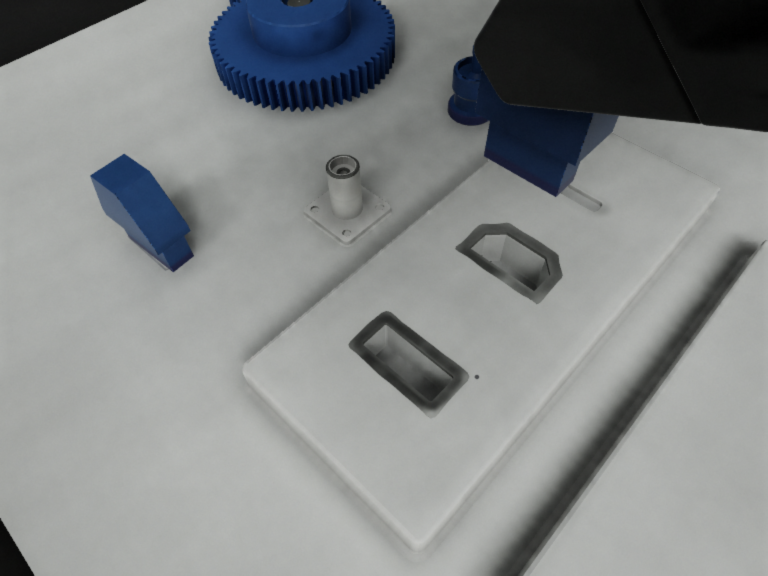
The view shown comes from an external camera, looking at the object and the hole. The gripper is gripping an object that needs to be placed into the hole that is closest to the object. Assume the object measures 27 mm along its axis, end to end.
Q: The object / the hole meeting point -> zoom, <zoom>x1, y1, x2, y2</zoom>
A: <zoom>380, 70, 650, 340</zoom>
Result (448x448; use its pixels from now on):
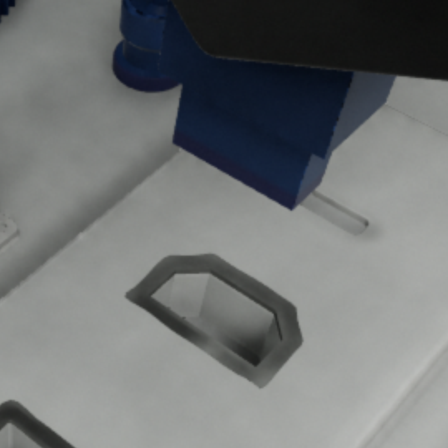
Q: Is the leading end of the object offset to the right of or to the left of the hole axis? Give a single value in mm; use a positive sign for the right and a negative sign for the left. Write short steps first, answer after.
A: Leading end at (249, 158), hole at (221, 309)
Gap along the axis ≈ 27.4 mm
Pushed straight in, it lands at (211, 303)
Its miss has a component of 11.2 px to the left
Scale that way ≈ 7.21 px/mm
Offset = 11.2 / 7.21 = 1.6 mm
Answer: -1.6
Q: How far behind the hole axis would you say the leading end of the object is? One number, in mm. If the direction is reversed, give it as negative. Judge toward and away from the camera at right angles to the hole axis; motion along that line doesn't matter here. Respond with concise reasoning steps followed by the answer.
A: Leading end at (249, 158), hole at (221, 309)
Gap along the axis ≈ 27.4 mm
Pushed straight in, it lands at (211, 303)
Its miss has a component of 2.9 px away from the viewer
Scale that way ≈ 5.47 px/mm
Offset = 2.9 / 5.47 = 0.5 mm
Answer: 0.5
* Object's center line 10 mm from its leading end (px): (268, 88)
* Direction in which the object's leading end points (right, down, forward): [0.02, 0.57, 0.82]
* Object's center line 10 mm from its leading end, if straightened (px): (267, 88)
